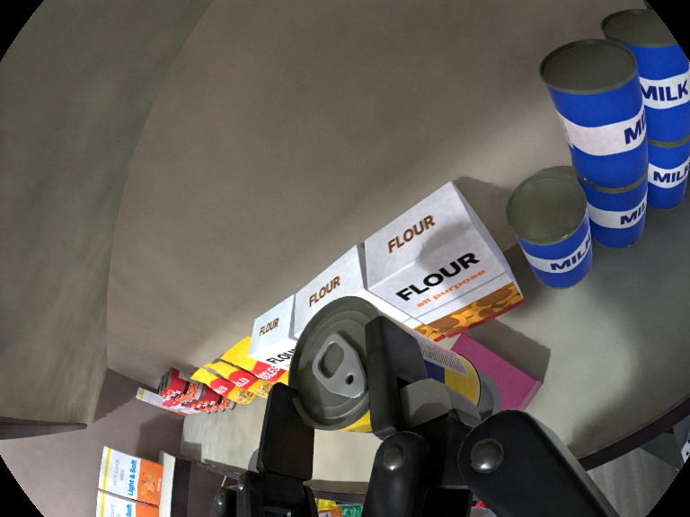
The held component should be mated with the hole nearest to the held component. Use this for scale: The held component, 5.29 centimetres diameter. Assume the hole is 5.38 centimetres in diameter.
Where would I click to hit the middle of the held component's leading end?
[441, 393]
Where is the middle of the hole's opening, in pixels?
[463, 406]
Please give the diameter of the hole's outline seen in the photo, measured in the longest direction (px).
64
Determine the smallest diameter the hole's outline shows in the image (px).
56
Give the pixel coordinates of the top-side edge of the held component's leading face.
[451, 352]
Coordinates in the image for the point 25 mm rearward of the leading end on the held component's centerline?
[421, 388]
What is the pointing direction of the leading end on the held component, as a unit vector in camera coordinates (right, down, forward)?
[0.70, 0.48, 0.52]
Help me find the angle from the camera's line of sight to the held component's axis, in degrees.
27
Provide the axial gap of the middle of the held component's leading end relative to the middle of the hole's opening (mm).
69
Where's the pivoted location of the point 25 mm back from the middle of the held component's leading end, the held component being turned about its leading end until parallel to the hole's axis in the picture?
[421, 388]
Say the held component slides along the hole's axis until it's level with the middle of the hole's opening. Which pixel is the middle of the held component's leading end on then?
[479, 400]
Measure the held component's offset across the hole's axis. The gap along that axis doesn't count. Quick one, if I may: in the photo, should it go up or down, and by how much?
Down, 7 mm
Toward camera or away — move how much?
14 mm away from the camera.
